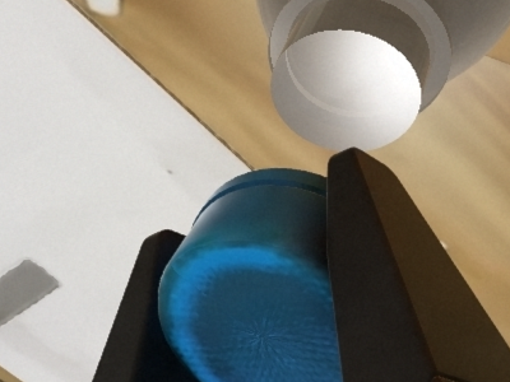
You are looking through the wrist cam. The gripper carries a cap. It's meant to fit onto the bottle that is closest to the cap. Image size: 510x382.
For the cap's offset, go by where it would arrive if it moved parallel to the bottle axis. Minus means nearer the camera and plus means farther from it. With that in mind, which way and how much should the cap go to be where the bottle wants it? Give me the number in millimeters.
-4.4 mm
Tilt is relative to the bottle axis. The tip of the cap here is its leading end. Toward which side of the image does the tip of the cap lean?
Right
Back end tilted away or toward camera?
toward
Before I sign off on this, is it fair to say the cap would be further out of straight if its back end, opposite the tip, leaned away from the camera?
No
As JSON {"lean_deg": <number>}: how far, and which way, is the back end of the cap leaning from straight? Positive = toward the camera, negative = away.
{"lean_deg": 9}
